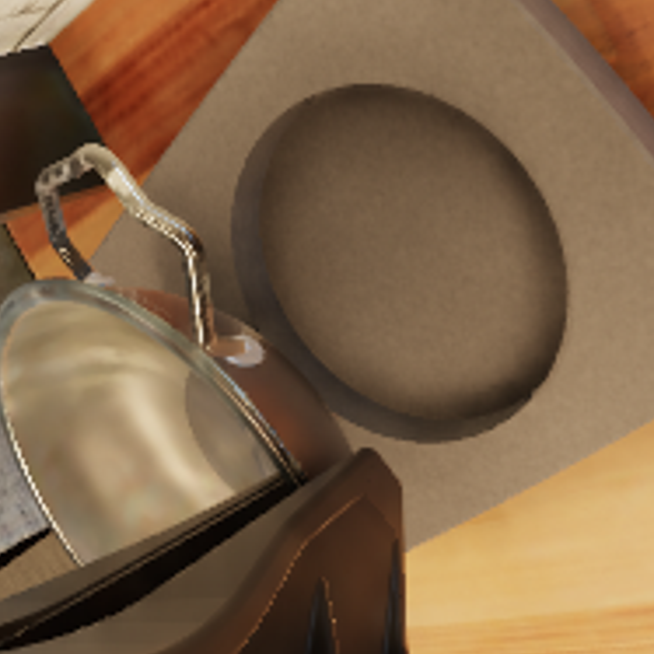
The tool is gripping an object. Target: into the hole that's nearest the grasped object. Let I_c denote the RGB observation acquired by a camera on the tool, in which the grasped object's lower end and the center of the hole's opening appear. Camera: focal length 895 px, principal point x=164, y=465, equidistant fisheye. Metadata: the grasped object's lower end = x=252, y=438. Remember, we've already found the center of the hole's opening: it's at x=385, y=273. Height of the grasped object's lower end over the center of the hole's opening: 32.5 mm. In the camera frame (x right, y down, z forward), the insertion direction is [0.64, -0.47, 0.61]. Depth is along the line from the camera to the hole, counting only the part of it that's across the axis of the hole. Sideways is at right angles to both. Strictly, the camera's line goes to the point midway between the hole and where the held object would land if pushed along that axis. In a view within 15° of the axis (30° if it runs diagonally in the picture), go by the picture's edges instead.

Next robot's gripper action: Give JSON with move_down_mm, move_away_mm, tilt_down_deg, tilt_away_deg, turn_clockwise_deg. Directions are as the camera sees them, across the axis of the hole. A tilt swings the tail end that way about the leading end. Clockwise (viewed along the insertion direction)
{"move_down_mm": -10.7, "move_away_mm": -27.9, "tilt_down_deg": 0, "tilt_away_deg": -10, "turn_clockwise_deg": 0}

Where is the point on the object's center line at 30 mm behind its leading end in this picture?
x=146, y=521

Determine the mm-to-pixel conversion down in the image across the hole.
4.8

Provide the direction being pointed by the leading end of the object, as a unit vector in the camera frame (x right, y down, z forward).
[0.71, -0.53, 0.47]

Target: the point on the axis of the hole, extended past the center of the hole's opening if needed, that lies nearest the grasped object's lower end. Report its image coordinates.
x=303, y=330

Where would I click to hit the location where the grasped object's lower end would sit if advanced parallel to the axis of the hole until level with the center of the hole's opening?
x=334, y=373
